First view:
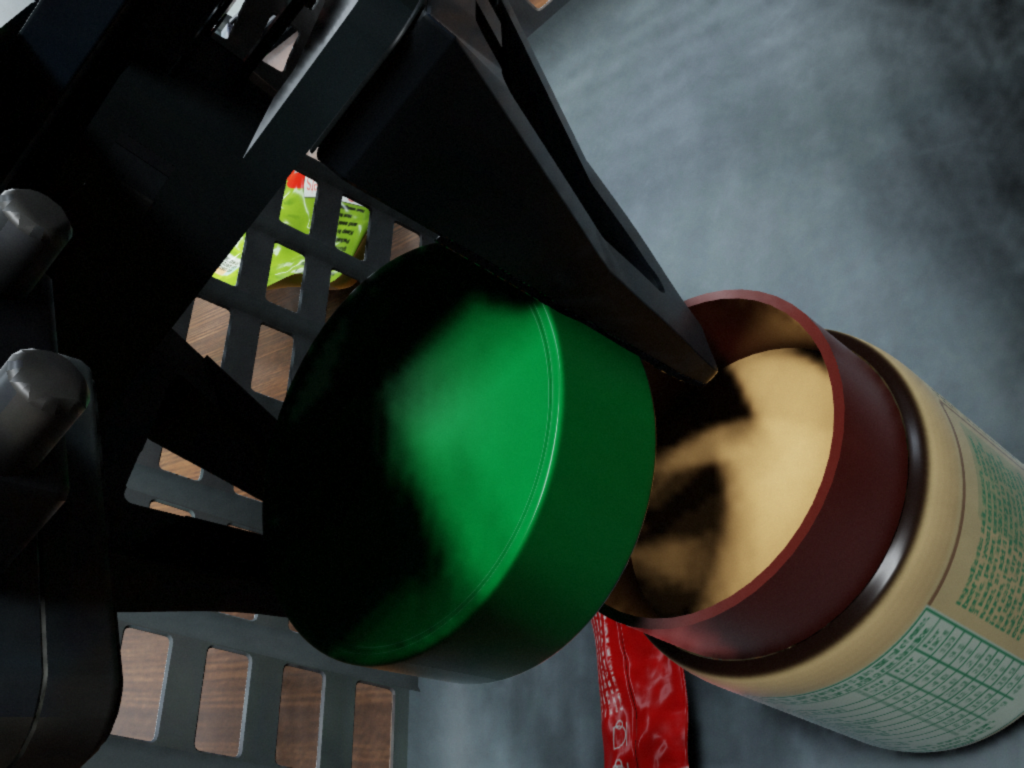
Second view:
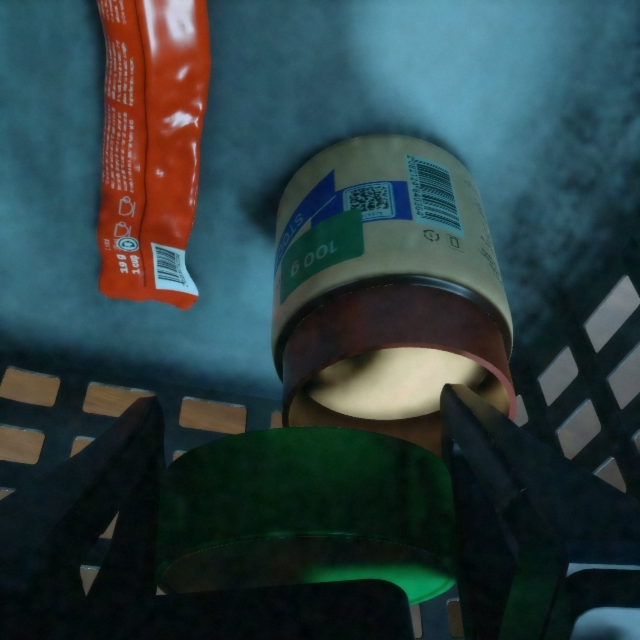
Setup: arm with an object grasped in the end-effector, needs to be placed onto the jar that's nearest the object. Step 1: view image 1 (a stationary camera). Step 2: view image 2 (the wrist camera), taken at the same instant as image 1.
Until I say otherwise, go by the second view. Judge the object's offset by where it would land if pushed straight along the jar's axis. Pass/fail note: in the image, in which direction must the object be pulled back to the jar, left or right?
Right

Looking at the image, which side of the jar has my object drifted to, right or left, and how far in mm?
Left, 22.8 mm

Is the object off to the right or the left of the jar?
It's off to the left.

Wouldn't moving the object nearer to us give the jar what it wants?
No

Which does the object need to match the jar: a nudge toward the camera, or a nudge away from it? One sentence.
It needs a nudge away from the camera.

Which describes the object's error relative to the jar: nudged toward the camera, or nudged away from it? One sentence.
It's nudged toward the camera.

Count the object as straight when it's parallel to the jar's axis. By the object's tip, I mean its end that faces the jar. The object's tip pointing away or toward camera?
toward
